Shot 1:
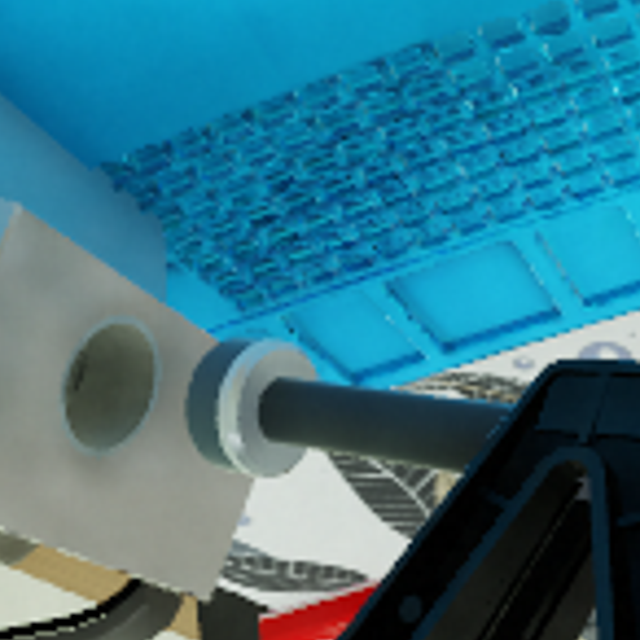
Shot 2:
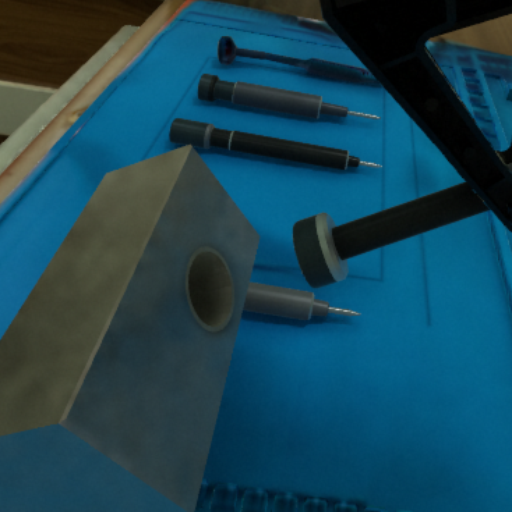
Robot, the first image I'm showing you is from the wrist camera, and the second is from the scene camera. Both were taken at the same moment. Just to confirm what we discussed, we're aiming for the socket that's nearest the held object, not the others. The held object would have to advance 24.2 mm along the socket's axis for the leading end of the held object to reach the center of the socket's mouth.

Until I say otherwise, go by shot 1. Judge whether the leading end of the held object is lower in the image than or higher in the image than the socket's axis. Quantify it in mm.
higher, 2.8 mm

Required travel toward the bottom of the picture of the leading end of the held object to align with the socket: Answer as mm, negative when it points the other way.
2.8

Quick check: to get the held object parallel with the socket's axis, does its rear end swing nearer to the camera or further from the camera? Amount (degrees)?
further, 9.1 degrees

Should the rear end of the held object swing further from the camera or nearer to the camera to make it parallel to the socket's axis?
further

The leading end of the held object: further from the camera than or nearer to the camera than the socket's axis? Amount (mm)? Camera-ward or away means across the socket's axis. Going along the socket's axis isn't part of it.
nearer, 4.1 mm

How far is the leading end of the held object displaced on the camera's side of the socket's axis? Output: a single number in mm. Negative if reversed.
4.1
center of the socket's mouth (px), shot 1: (111, 386)
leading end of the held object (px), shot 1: (230, 403)
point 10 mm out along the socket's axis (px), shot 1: (162, 403)
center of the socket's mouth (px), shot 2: (211, 287)
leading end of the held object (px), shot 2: (303, 255)
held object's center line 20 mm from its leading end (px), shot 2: (379, 229)
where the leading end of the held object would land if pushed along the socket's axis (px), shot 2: (220, 278)
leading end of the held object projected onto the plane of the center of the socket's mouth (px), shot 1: (98, 362)

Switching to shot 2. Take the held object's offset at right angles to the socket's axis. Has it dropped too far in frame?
No

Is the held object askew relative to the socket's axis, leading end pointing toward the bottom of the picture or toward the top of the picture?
down

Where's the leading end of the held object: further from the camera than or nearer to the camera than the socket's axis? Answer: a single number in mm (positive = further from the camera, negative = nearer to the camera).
4.7
